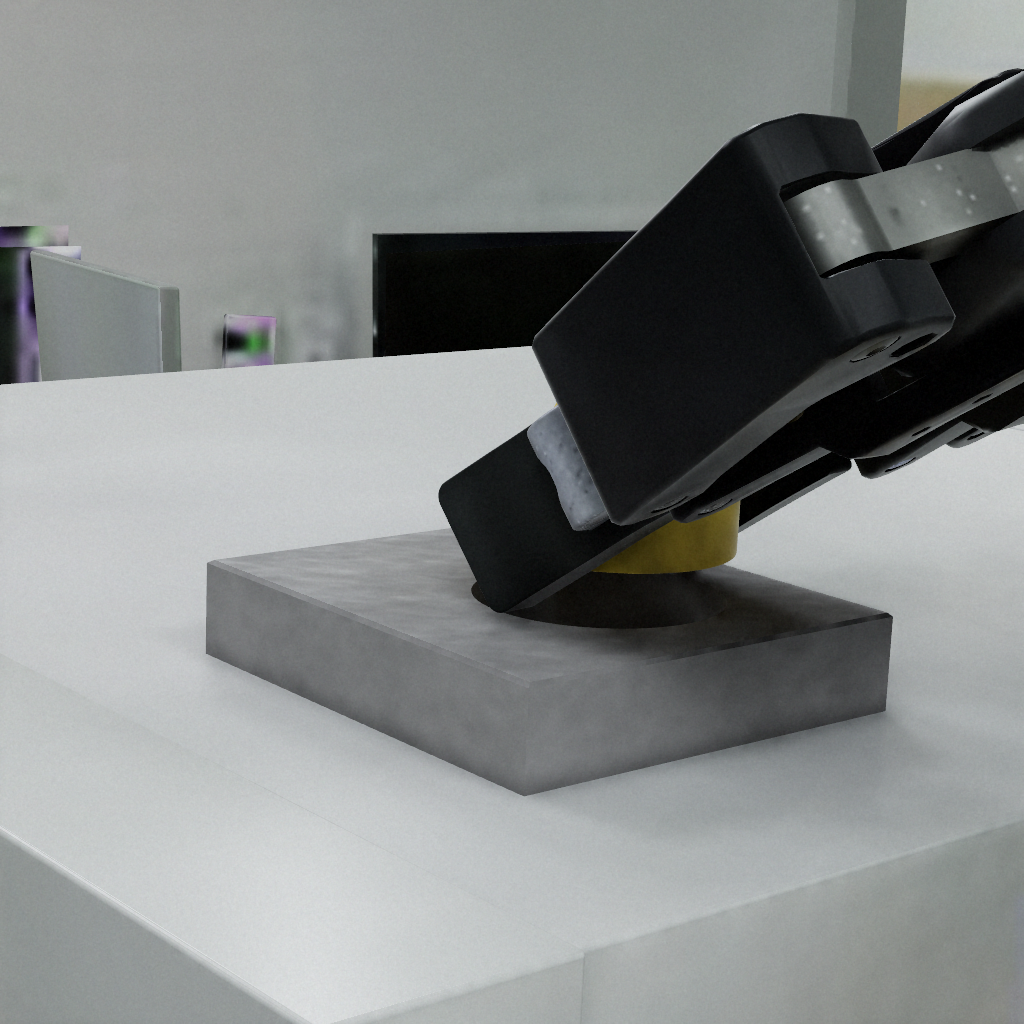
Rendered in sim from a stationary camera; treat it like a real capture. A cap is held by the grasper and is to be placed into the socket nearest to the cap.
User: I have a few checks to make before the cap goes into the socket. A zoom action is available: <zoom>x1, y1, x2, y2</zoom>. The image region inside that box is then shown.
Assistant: <zoom>320, 280, 870, 830</zoom>
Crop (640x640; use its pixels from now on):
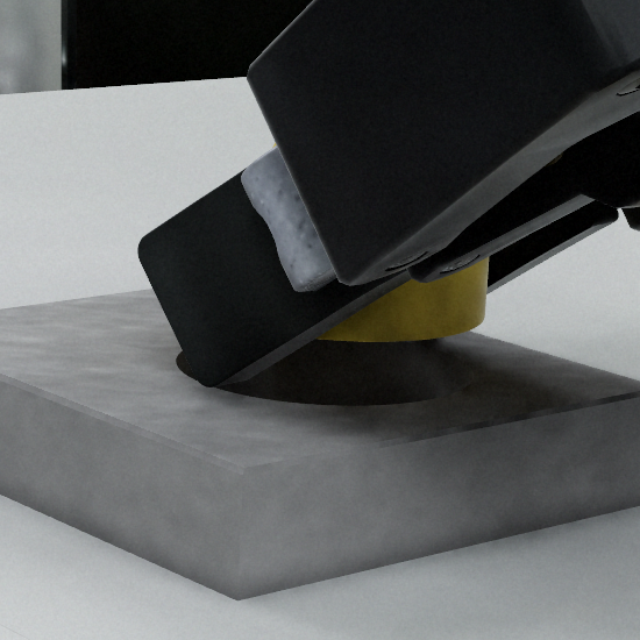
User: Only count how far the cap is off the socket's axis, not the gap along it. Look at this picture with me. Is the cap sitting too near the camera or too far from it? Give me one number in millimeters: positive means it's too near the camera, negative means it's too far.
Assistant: +1.0 mm
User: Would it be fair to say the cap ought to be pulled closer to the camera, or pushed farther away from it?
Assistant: pushed
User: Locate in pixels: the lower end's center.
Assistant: (340, 309)
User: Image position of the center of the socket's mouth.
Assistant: (324, 366)
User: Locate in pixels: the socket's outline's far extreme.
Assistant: (326, 331)
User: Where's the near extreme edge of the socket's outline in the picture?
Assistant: (322, 404)
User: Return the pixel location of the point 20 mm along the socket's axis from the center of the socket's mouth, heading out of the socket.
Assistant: (332, 220)
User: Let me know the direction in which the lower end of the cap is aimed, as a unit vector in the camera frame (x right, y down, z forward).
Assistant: [-0.05, 0.98, 0.20]
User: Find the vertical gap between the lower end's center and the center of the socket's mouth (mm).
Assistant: 8.2 mm
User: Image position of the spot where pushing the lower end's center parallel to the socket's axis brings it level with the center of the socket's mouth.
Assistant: (337, 368)
